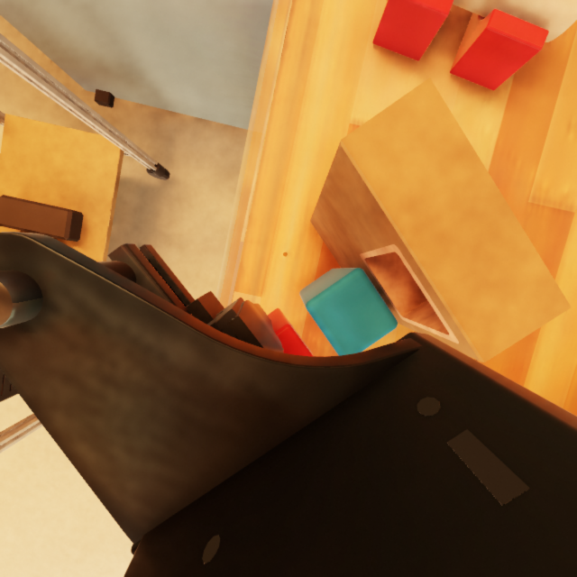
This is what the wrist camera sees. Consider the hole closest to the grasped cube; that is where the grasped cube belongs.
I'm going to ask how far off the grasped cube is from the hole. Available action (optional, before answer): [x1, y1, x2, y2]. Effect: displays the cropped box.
[220, 180, 500, 460]
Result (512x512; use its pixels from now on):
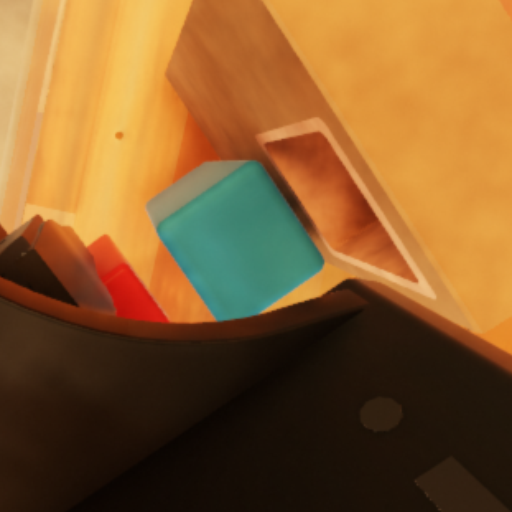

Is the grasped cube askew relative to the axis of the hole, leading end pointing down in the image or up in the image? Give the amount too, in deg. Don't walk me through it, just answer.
up, 3.7°

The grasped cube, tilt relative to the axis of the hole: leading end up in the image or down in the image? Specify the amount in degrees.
up, 3.7°

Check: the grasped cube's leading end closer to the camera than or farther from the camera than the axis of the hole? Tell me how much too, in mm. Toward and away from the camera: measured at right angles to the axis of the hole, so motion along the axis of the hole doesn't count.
0 mm

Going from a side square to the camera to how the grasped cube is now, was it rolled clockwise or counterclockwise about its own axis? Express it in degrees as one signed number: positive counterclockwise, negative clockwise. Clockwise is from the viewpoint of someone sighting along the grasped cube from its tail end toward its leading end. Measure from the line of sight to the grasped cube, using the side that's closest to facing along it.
-21.7

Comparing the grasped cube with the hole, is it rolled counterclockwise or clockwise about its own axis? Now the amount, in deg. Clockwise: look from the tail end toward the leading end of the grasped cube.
clockwise, 6.6°

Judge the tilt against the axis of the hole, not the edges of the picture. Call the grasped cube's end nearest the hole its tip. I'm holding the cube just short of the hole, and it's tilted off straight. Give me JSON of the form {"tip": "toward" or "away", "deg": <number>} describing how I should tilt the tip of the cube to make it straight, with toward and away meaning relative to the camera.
{"tip": "toward", "deg": 5.3}

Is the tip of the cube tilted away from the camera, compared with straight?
Yes

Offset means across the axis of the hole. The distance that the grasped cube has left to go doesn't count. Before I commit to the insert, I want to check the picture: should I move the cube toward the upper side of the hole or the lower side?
Move it toward the lower side in the picture.

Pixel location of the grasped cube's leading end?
(156, 300)

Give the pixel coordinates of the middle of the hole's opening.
(328, 201)

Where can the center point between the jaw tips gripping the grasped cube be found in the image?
(96, 328)

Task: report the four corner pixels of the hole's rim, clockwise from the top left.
(262, 142), (321, 130), (421, 285), (332, 250)

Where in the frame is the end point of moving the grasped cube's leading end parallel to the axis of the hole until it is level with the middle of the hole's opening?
(320, 191)
